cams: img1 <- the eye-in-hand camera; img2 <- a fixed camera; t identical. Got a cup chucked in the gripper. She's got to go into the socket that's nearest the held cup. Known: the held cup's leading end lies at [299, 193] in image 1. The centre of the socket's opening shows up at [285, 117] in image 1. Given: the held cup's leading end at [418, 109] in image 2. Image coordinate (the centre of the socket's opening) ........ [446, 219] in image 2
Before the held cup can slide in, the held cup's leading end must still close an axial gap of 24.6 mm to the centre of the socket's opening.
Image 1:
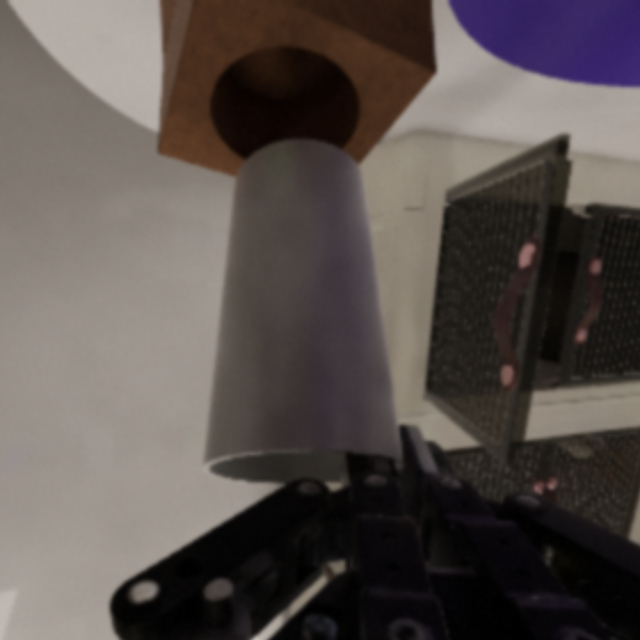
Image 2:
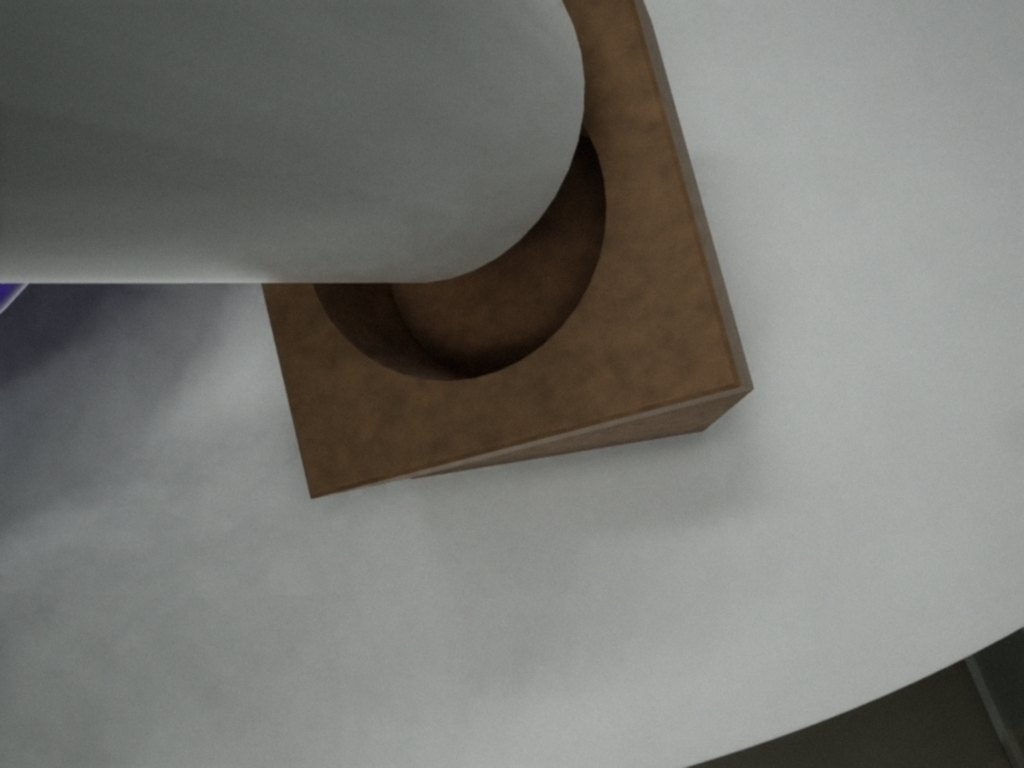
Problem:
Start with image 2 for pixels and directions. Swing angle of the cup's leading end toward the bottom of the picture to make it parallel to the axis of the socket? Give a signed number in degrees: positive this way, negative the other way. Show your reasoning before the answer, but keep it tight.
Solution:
Leading end at [418, 109]
30 mm back along its center line: [299, 48]
If it were straight, that would be at [316, 32]
The difference has a component of 14.0 px toward the bottom of the picture
At about 8.4 px/mm, that's 14.0 / 8.4 = 1.7 mm
Its back end leans asin(1.7 / 30) = 3° that way, so its leading end points toward the top of the picture
Final answer: 3

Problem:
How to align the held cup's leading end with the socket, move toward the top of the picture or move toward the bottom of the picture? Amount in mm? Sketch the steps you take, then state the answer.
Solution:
Leading end at [418, 109], socket at [446, 219]
Gap along the axis ≈ 24.6 mm
Pushed straight in, it lands at [474, 151]
Its miss has a component of 65.2 px toward the top of the picture
Scale that way ≈ 5.65 px/mm
Offset = 65.2 / 5.65 = 11.5 mm
Final answer: Down, 11.5 mm

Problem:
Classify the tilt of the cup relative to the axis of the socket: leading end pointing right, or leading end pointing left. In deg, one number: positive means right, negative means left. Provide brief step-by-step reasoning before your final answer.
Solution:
Leading end at [418, 109]
30 mm back along its center line: [299, 48]
If it were straight, that would be at [316, 32]
The difference has a component of 18.4 px left
At about 7.54 px/mm, that's 18.4 / 7.54 = 2.4 mm
Its back end leans asin(2.4 / 30) = 5° that way, so its leading end points right
Final answer: 5
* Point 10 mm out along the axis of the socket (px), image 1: [285, 139]
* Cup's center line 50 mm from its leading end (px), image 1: [301, 304]
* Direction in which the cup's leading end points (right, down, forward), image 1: [-0.01, -0.96, 0.29]
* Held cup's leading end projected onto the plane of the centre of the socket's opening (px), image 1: [299, 140]

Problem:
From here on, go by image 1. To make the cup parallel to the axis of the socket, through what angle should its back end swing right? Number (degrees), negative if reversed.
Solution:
0
